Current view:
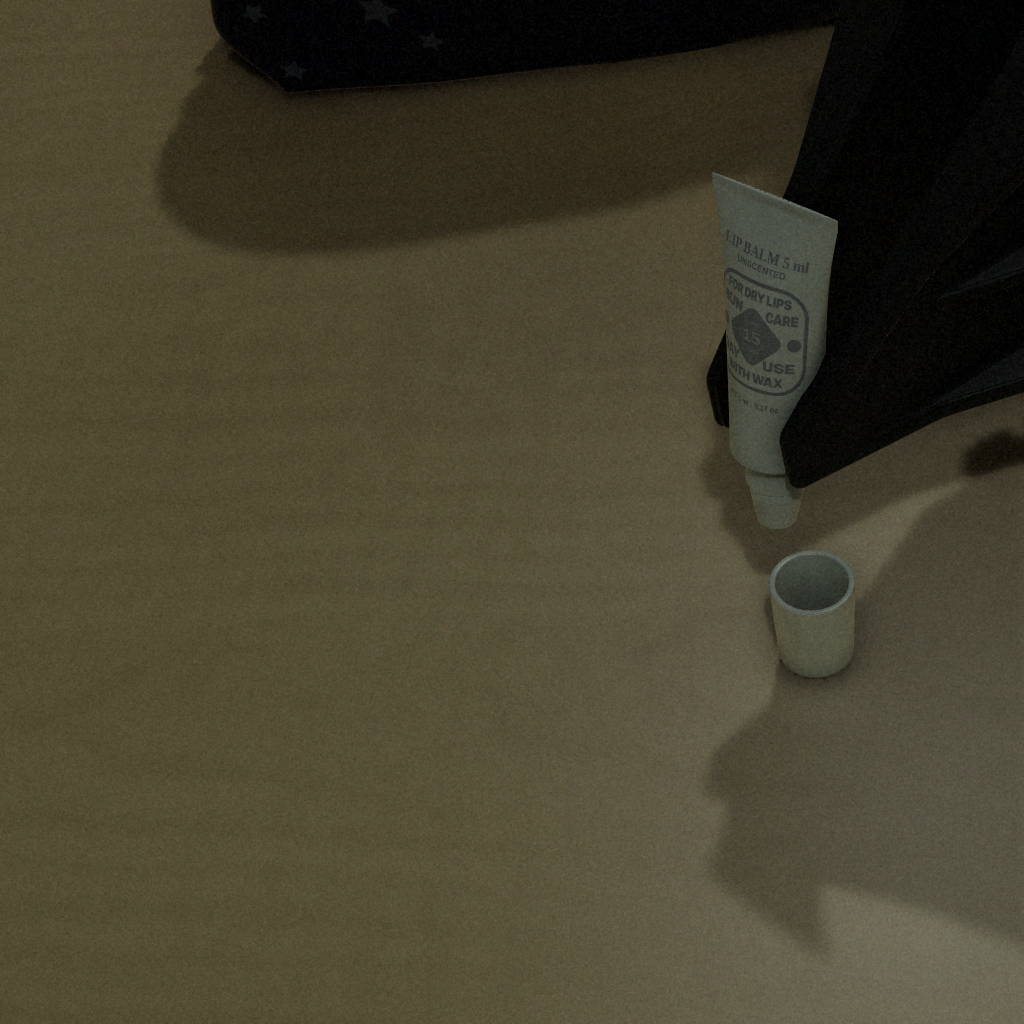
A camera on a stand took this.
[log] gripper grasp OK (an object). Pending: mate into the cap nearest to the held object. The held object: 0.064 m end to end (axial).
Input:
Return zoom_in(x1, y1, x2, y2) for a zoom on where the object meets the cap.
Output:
zoom_in(600, 360, 920, 680)
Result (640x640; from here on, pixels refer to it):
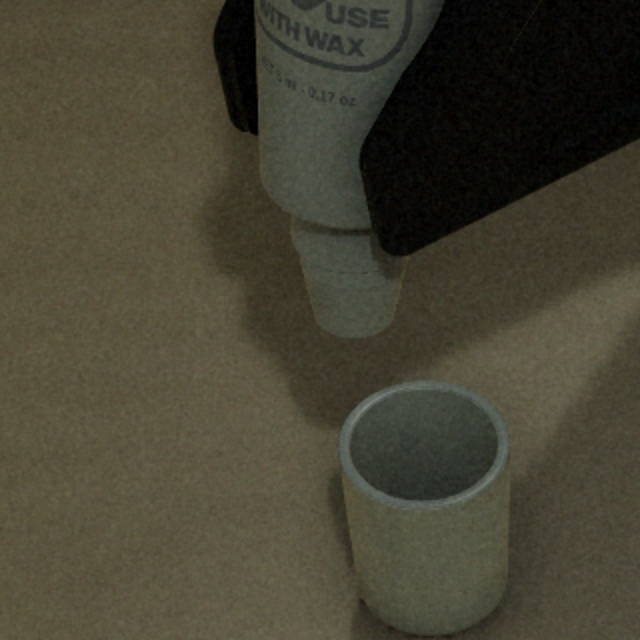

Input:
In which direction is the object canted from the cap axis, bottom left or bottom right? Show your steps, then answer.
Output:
Bottom at [354, 318]
30 mm back along its center line: [352, 32]
If it were straight, that would be at [331, 68]
The difference has a component of 23.4 px right
At about 12.38 px/mm, that's 23.4 / 12.38 = 1.9 mm
Its top leans asin(1.9 / 30) = 4° that way, so its bottom points left
=> left

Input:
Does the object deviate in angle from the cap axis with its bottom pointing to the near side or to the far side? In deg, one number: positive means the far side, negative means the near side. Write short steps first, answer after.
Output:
Bottom at [354, 318]
30 mm back along its center line: [352, 32]
If it were straight, that would be at [331, 68]
The difference has a component of 37.1 px to the far side
At about 8.53 px/mm, that's 37.1 / 8.53 = 4.3 mm
Its top leans asin(4.3 / 30) = 8° that way, so its bottom points to the near side
=> -8

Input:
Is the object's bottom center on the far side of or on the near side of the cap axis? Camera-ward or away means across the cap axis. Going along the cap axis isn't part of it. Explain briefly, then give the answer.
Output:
Bottom at [354, 318], cap at [423, 444]
Gap along the axis ≈ 14.7 mm
Pushed straight in, it lands at [364, 430]
Its miss has a component of 18.2 px to the far side
Scale that way ≈ 8.56 px/mm
Offset = 18.2 / 8.56 = 2.1 mm
=> far side
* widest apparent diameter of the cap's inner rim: 148 px
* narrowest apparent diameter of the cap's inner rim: 110 px
